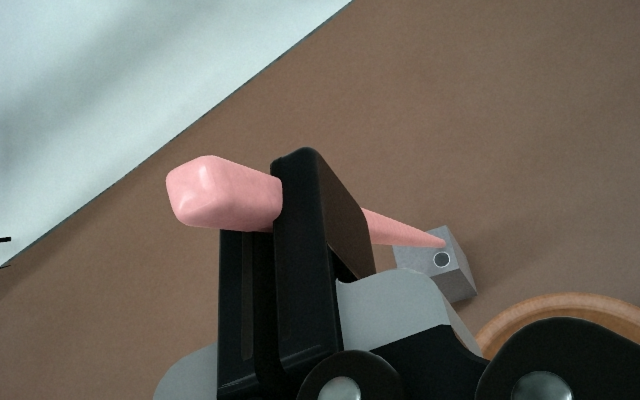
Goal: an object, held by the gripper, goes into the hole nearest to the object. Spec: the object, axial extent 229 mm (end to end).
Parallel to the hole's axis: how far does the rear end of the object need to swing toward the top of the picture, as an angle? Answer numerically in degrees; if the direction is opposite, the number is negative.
16.4
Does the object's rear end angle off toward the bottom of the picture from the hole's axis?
yes
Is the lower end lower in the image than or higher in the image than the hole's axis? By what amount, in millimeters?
7 mm higher
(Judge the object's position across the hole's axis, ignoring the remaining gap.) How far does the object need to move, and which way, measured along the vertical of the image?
7 mm toward the bottom
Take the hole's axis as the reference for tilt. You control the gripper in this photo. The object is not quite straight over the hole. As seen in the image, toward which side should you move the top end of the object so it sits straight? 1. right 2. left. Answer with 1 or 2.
2
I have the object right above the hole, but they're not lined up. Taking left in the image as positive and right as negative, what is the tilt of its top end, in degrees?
-2.8°
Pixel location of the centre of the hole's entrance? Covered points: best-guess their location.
(441, 259)
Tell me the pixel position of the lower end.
(442, 243)
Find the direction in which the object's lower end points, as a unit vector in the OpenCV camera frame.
[0.33, 0.10, 0.94]
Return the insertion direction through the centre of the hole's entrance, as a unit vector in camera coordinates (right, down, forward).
[0.39, 0.37, 0.84]
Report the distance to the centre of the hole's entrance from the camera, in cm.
28.7 cm
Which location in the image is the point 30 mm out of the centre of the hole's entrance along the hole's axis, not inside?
(427, 241)
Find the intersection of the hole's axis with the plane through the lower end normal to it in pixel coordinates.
(440, 257)
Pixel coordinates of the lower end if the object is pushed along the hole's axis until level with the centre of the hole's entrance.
(443, 245)
